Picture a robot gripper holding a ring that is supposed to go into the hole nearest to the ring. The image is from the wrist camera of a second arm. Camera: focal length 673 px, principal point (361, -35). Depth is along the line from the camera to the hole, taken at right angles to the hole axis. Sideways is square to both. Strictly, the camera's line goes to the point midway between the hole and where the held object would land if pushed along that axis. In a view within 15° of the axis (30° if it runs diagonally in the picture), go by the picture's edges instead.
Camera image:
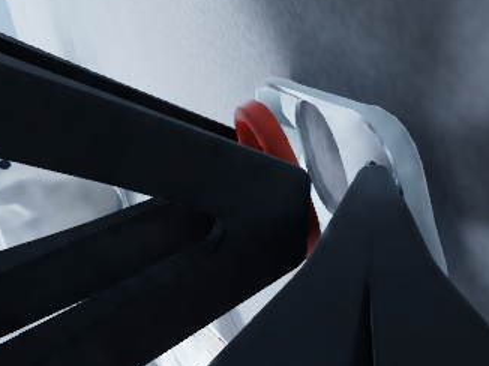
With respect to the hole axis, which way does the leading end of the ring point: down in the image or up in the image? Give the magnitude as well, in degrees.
2° up
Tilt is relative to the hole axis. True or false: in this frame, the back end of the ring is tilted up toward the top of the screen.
False
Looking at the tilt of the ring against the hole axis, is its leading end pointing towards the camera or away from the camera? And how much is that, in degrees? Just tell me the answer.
5° towards
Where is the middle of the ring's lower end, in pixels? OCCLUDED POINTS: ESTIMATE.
(286, 173)
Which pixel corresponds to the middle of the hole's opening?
(330, 187)
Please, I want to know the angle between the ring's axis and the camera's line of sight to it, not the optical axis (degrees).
77
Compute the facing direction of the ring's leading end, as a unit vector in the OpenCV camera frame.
[0.84, -0.33, 0.43]
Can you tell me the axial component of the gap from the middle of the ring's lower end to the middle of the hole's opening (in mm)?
6.4
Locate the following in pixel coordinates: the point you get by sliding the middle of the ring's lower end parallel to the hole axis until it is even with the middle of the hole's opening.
(317, 158)
